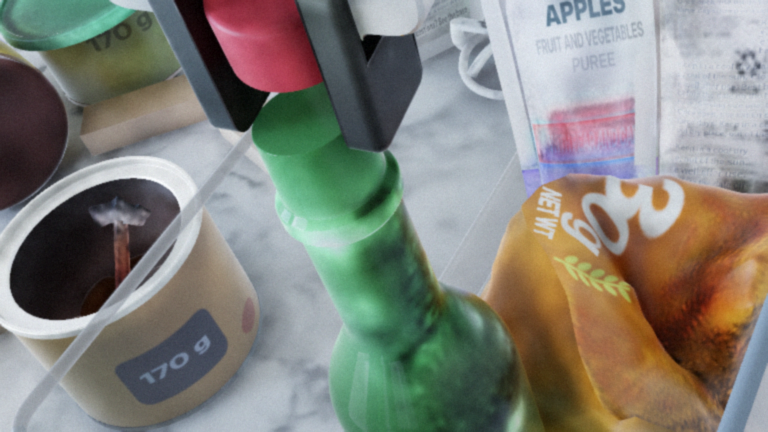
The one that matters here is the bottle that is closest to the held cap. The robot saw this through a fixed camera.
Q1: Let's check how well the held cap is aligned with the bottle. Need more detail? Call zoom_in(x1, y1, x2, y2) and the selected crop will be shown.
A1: zoom_in(220, 0, 490, 270)
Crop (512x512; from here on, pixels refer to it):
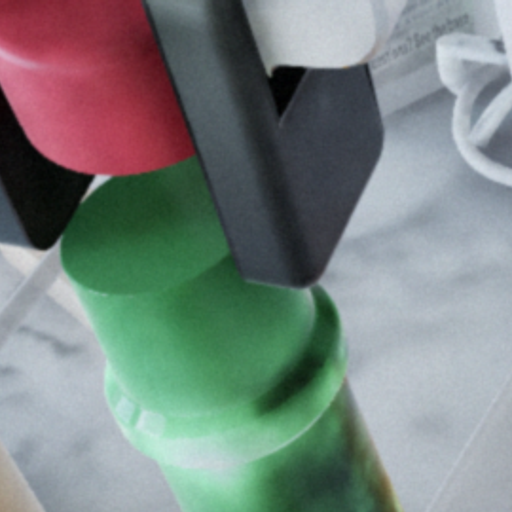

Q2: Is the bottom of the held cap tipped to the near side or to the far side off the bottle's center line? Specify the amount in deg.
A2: Far side, 10 degrees

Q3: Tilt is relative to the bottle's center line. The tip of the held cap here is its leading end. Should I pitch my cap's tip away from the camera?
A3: No.

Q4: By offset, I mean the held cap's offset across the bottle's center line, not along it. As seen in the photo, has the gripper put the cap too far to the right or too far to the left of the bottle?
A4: It has put it too far to the right.

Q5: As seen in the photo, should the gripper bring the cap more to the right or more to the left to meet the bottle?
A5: It should bring it more to the left.

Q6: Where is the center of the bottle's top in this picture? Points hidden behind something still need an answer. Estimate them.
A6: [160, 219]

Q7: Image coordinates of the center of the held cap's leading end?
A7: [144, 77]

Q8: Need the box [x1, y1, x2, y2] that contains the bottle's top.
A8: [59, 148, 263, 295]

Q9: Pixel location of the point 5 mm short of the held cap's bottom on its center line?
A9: [128, 38]

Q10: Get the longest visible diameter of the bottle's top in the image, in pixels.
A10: 218 px

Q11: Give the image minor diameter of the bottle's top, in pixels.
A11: 129 px

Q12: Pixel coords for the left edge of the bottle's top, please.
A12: [60, 263]

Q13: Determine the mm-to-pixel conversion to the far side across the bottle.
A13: 6.1

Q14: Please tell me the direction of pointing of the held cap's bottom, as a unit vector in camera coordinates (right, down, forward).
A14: [0.22, 0.55, 0.80]

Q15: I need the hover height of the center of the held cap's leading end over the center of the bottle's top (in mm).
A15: 16 mm

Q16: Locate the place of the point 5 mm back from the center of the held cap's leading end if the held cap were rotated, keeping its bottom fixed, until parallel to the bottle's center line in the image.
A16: [125, 33]

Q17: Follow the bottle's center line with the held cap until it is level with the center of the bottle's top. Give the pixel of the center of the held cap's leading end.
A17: [200, 206]

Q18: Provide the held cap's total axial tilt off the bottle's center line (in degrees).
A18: 10 degrees
